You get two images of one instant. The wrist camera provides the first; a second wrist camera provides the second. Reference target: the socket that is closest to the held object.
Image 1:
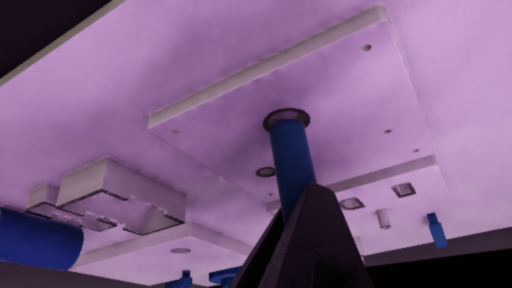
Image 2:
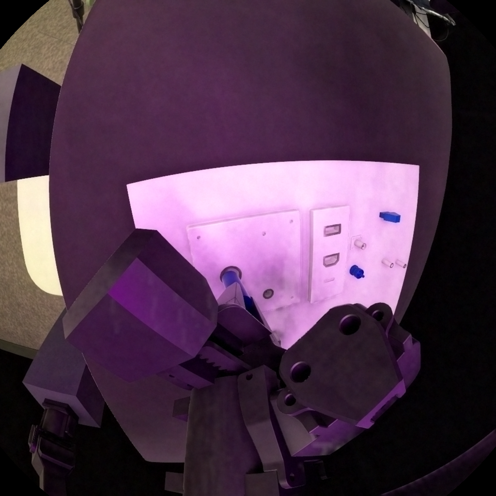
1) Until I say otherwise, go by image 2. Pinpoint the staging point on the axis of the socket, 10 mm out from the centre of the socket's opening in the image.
(233, 280)

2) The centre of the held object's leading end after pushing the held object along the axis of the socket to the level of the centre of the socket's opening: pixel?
(229, 276)

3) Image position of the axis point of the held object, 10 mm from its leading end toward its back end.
(232, 282)

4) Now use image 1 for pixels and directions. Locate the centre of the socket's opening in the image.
(286, 122)

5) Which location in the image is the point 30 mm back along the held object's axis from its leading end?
(298, 189)

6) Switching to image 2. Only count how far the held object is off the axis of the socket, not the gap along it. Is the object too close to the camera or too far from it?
Too close

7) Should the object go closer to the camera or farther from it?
Farther

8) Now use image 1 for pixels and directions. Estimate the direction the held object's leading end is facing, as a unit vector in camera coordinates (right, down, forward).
[-0.11, -0.83, 0.54]

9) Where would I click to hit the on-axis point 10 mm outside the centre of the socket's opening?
(288, 140)

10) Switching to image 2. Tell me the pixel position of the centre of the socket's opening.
(230, 276)

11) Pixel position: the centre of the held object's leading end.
(230, 278)

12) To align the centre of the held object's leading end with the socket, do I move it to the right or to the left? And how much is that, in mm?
Right, 2 mm

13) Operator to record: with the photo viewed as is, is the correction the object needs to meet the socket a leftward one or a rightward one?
Rightward

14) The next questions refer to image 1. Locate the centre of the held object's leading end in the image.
(286, 128)

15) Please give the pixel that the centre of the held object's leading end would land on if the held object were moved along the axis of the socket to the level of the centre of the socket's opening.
(285, 120)
